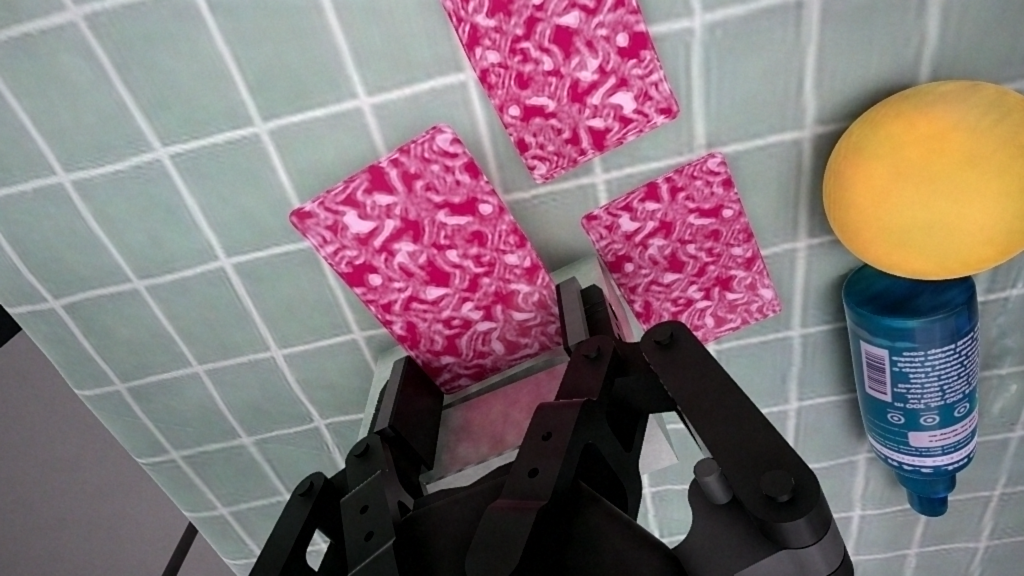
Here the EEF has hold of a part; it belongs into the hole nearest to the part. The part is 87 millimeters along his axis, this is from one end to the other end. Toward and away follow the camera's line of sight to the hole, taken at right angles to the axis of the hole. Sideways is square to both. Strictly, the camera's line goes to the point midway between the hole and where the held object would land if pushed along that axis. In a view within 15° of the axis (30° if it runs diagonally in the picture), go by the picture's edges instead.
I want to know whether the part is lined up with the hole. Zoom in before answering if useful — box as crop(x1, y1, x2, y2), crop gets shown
crop(290, 50, 700, 460)
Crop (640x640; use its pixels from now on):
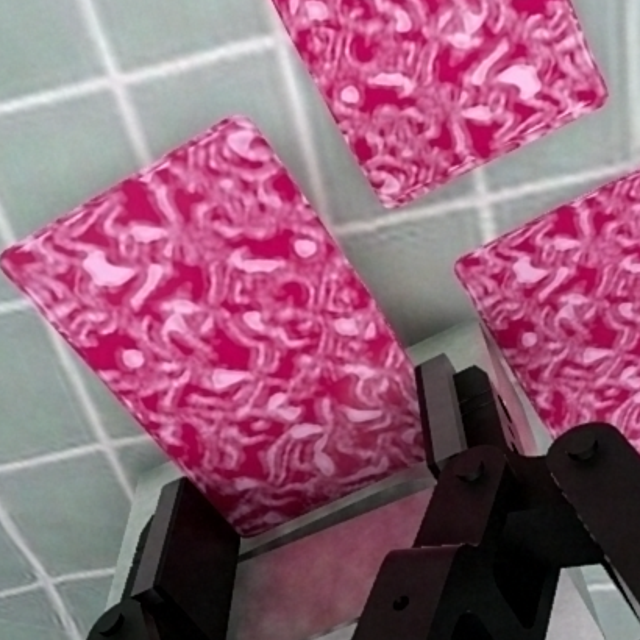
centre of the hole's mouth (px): [310, 526]
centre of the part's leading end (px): [351, 494]
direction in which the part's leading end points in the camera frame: [0.48, 0.70, 0.53]
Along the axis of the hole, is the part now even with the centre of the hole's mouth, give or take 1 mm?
yes
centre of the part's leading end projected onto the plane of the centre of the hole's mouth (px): [351, 495]
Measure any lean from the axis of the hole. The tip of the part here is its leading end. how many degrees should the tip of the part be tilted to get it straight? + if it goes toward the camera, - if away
+2°
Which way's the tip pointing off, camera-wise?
Away from the camera.
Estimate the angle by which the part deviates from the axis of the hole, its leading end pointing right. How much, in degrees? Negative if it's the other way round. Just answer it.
2
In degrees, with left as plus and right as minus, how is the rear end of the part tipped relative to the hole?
+2°
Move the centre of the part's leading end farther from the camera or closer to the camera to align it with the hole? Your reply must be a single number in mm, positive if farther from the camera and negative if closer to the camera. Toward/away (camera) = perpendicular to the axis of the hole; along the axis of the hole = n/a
-0.1
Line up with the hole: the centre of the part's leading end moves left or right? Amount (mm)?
11.6 mm left
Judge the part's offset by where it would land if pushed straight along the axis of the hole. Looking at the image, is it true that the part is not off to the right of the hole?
No
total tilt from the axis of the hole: 3°
